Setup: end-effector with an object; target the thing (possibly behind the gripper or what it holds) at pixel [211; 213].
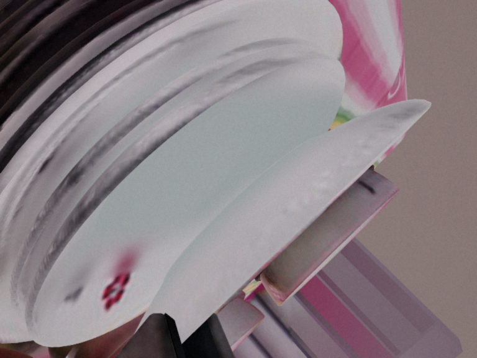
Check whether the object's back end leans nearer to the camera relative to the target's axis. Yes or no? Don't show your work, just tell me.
no
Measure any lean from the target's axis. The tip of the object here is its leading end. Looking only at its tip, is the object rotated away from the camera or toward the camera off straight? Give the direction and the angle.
Toward the camera, 6°
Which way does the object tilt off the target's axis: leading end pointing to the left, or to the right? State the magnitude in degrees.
0 degrees
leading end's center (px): (244, 212)
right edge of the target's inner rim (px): (342, 92)
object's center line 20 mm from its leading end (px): (278, 248)
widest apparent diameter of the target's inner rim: 401 px
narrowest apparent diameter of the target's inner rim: 121 px
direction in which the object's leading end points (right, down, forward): [-0.68, -0.71, 0.19]
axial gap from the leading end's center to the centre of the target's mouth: 9 mm
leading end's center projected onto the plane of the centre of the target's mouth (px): (229, 197)
